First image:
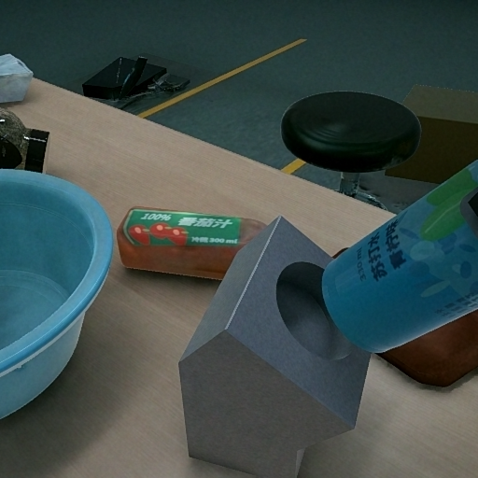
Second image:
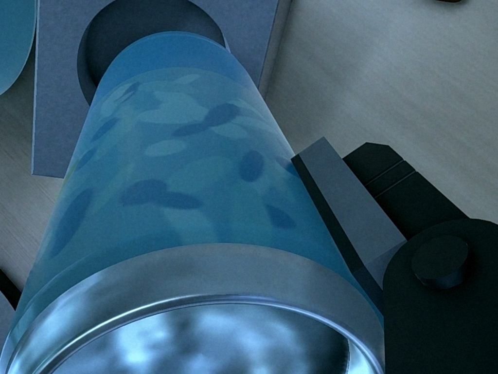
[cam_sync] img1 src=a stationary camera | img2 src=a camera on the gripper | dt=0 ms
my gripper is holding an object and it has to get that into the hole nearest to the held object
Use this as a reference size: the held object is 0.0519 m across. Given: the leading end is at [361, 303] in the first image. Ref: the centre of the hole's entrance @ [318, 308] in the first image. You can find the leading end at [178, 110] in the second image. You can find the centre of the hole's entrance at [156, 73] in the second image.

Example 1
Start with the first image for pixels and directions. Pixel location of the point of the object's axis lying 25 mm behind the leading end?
[398, 282]
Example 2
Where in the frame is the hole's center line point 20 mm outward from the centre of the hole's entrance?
[344, 292]
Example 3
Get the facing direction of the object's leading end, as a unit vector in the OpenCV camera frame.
[-0.55, 0.48, 0.68]
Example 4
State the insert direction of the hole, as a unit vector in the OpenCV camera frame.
[-0.55, 0.49, 0.68]
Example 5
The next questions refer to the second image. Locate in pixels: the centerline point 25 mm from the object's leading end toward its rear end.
[180, 139]
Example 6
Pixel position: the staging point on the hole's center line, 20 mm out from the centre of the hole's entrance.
[156, 89]
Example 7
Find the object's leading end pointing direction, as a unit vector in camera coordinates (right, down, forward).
[-0.16, -0.47, 0.87]
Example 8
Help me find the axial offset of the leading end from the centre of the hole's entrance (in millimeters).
25.0 mm
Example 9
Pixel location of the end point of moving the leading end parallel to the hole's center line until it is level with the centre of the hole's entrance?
[176, 88]
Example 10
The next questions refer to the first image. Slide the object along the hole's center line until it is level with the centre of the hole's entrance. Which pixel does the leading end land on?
[328, 323]
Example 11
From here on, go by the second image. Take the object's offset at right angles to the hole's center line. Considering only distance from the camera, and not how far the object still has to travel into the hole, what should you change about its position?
Move it closer to the camera
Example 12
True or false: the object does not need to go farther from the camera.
True
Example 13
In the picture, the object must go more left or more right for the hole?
More left
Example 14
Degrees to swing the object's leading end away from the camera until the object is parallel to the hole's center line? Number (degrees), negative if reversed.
0
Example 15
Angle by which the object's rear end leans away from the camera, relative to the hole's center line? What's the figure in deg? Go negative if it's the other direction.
0
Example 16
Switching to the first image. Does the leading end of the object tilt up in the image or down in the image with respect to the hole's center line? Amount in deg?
0 degrees
